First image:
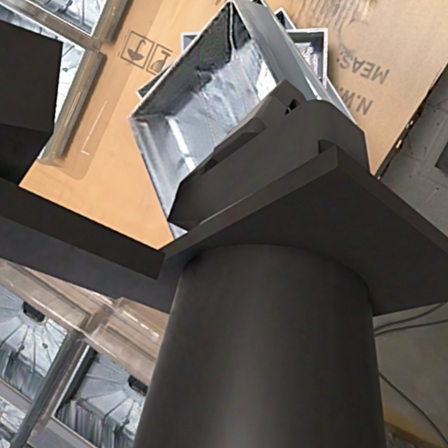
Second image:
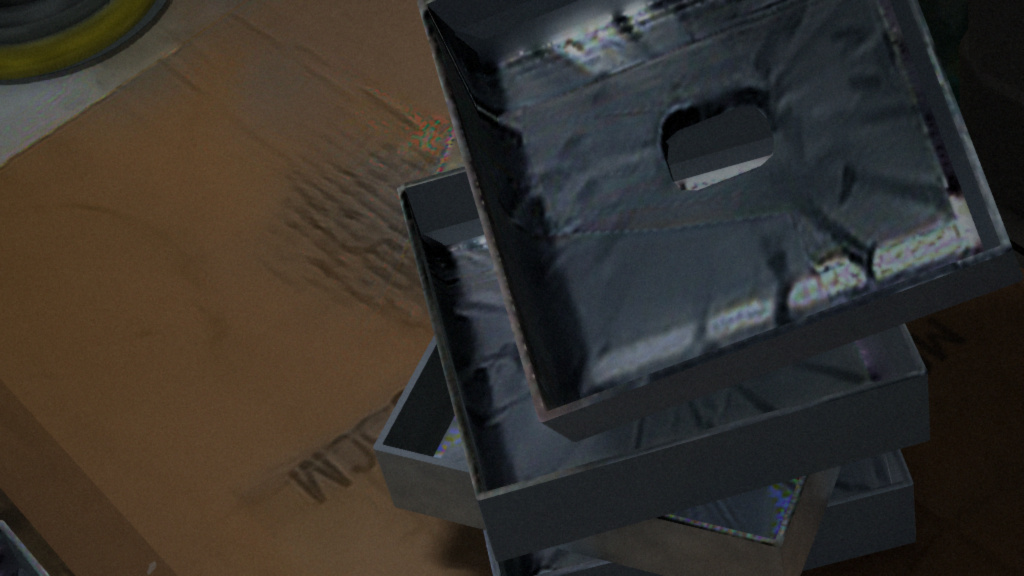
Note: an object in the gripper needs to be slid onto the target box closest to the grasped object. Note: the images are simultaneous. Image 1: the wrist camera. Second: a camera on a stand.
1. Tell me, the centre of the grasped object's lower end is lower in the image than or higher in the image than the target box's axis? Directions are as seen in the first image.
Lower
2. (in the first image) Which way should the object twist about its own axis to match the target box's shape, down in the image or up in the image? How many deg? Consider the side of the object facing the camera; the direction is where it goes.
2.9 deg up
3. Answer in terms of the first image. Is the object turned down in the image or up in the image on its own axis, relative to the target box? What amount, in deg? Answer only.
2.9 deg down
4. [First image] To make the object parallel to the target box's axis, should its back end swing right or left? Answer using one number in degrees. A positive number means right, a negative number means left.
28.0
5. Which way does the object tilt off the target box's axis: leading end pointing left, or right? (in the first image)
Right
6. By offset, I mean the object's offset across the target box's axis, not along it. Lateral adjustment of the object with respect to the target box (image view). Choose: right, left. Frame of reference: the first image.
Left
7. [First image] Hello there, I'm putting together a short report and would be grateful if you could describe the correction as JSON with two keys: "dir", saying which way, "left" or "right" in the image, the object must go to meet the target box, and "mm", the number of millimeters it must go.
{"dir": "left", "mm": 13.0}
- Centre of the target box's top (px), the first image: (240, 111)
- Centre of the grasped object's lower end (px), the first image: (243, 149)
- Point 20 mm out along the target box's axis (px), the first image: (233, 112)
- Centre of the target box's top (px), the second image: (644, 273)
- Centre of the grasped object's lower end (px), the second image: (721, 152)
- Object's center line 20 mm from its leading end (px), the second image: (704, 130)
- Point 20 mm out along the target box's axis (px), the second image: (635, 227)
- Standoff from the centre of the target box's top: 44.2 mm
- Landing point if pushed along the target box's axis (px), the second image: (735, 256)
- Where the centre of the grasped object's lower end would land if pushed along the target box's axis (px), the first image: (256, 142)
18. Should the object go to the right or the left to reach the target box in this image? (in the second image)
The left
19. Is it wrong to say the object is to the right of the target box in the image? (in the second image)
No
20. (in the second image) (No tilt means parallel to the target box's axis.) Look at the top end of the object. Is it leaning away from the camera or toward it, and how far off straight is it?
Toward the camera, 25.5 degrees
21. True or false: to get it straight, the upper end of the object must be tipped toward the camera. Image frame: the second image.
False
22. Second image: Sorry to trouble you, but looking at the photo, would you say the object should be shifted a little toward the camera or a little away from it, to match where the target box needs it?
toward
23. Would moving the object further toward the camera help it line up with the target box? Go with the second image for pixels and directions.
Yes
